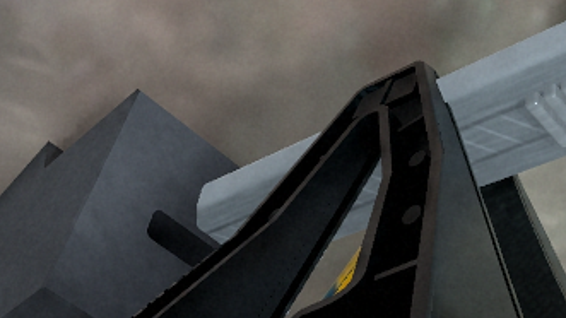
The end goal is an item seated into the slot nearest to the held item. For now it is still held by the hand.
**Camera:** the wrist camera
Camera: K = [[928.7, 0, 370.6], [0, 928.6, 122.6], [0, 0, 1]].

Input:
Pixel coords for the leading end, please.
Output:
(221, 231)

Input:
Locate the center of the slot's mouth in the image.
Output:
(194, 251)

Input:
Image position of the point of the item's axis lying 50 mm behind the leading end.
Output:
(429, 148)

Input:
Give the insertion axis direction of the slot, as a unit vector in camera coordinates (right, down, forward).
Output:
[-0.71, 0.48, 0.51]

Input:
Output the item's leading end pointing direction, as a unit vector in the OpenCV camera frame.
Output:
[-0.77, 0.34, 0.53]

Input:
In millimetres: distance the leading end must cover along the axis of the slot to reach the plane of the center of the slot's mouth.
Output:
9 mm

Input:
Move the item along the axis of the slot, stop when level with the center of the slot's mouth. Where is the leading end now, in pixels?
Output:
(192, 251)

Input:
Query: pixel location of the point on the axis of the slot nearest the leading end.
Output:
(223, 231)

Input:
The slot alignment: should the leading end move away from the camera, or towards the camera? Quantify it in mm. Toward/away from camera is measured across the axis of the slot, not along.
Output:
away, 1 mm

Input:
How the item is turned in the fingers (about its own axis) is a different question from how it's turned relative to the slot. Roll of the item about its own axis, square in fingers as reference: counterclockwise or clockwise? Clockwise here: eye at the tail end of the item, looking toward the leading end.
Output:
counterclockwise

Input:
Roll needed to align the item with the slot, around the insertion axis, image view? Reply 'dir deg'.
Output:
cw 5

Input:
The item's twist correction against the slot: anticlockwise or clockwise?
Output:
The twist correction is clockwise.

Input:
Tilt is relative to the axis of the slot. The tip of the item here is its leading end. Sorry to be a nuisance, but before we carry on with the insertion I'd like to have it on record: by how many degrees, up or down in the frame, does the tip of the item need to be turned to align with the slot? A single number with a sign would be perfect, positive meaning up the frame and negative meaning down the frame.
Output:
-9°

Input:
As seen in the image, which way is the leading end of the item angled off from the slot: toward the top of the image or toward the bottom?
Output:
top
